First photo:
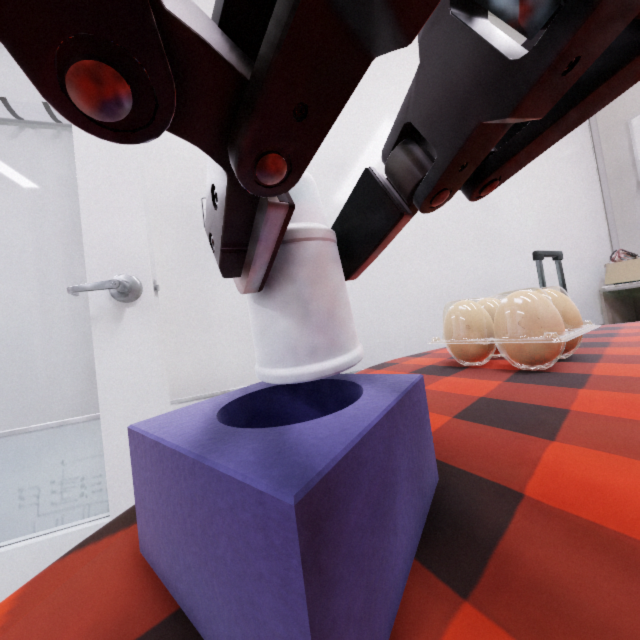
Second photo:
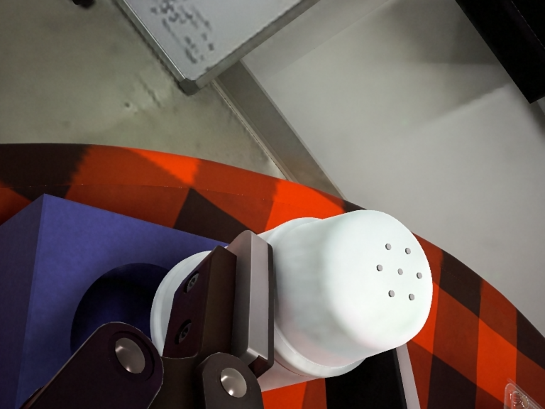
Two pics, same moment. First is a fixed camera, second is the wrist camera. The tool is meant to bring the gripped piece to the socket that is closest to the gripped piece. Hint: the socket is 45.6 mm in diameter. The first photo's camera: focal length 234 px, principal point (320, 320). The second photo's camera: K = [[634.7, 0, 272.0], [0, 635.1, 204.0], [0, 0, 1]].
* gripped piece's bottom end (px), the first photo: (310, 362)
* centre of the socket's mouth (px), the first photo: (292, 396)
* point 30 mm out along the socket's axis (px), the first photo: (281, 305)
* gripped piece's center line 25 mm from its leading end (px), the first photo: (299, 301)
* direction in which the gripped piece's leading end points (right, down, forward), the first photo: [0.18, 0.98, 0.10]
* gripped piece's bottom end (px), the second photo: (218, 325)
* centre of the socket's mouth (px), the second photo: (148, 343)
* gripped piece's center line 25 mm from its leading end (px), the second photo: (266, 311)
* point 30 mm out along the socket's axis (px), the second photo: (215, 324)
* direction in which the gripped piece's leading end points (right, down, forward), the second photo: [-0.56, 0.29, 0.77]
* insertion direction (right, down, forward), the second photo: [-0.67, 0.30, 0.68]
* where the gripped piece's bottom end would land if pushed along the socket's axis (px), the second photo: (203, 330)
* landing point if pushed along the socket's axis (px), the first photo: (313, 381)

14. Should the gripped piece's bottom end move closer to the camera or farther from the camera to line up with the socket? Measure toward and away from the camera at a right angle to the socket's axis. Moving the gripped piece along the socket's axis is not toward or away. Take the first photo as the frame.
closer

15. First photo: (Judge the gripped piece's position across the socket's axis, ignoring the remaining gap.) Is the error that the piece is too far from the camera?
Yes

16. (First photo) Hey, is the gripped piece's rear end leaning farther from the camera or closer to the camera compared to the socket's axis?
closer

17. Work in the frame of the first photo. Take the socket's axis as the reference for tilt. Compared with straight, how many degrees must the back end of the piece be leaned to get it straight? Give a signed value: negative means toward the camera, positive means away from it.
+8°

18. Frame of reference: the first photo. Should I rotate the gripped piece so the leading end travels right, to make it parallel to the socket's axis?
no

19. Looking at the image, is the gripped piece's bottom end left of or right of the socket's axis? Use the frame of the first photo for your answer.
right

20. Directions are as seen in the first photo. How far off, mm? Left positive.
-7.9 mm
